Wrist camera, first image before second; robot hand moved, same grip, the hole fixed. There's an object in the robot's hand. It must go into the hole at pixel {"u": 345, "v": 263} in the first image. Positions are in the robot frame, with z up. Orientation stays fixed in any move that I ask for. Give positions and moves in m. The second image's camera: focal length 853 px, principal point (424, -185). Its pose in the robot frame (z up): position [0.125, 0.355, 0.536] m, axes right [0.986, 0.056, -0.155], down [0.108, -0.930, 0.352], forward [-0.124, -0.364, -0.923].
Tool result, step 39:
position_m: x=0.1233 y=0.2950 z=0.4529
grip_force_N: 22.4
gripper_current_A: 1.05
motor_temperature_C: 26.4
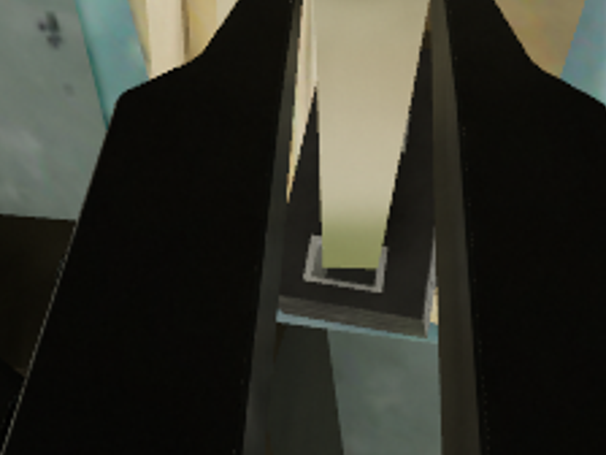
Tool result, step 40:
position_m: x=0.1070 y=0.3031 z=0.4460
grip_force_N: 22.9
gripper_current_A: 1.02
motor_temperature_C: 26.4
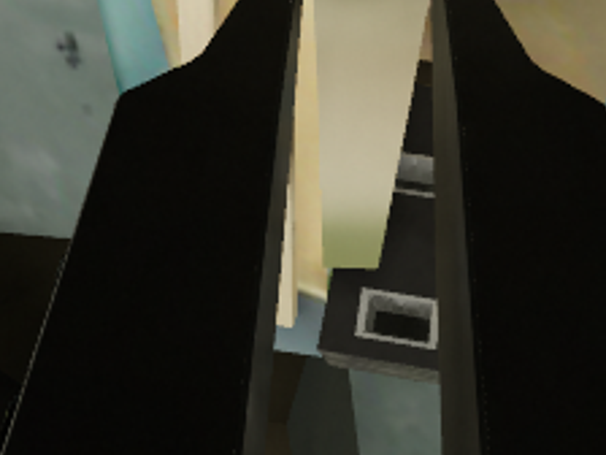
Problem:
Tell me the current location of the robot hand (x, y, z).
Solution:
x=0.1070 y=0.3031 z=0.4460
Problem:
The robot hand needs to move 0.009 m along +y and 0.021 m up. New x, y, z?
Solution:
x=0.1070 y=0.3121 z=0.4670
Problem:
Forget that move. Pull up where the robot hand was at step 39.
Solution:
x=0.1233 y=0.2950 z=0.4529
